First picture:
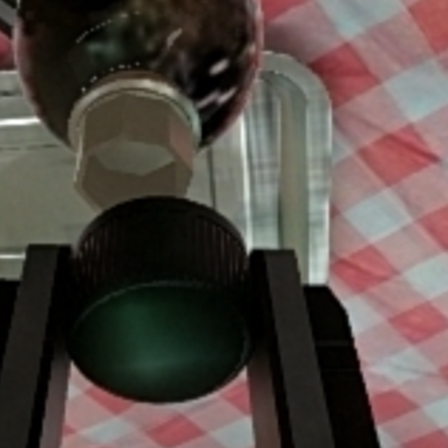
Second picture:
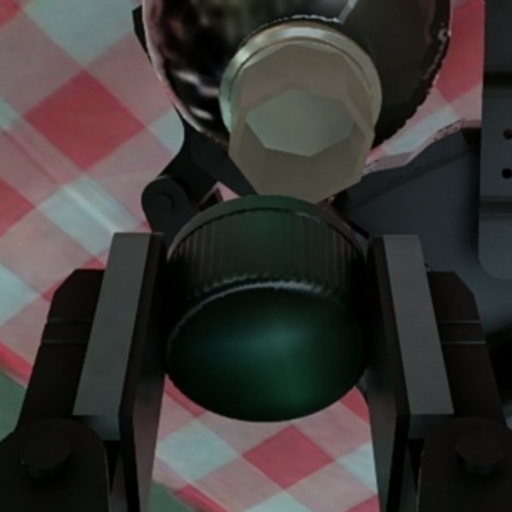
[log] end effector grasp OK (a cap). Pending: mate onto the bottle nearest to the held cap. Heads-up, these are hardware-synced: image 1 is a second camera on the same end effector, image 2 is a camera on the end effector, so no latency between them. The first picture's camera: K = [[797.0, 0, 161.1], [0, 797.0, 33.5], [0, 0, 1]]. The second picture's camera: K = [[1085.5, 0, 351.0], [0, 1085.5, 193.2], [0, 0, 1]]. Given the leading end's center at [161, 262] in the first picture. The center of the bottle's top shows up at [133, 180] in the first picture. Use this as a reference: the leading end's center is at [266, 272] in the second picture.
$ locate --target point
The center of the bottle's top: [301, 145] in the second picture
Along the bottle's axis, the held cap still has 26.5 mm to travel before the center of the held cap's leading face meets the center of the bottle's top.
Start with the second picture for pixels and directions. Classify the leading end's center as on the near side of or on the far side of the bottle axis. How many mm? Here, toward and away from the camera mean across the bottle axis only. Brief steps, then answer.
The second picture: leading end at [266, 272], bottle at [301, 145]
The first picture: leading end at [161, 262], bottle at [133, 180]
Let g be the gap along the axis, d the offset away from the second picture's camera, and s the offset to the right in the second picture
s ≈ -5.4 mm
In the second picture it looks 18.9 mm out along the axis: 0.53 g + 0.85 d + 0.02 s = 18.9
In the first picture it looks 13.4 mm out along the axis: 0.68 g - 0.73 d + 0.03 s = 13.4
Solving: g = 26.3 mm, d = 5.9 mm
Answer: Far side, 5.9 mm
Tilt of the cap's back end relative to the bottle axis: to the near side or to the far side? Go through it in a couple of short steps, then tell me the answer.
Leading end at [266, 272]
10 mm back along its center line: [265, 319]
If it were straight, that would be at [265, 316]
The difference has a component of 2.8 px to the far side
At about 5.38 px/mm, that's 2.8 / 5.38 = 0.5 mm
Its back end leans asin(0.5 / 10) = 3° that way, so its leading end points to the near side
Answer: Far side
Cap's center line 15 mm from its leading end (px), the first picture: [160, 334]
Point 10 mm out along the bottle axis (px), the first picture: [132, 217]
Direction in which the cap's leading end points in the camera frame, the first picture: [0.00, -0.49, 0.87]
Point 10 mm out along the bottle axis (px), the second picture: [301, 178]
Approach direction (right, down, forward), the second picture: [-0.05, -0.56, 0.82]
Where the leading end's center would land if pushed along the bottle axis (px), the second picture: [269, 174]
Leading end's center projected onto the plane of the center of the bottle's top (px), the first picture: [160, 158]
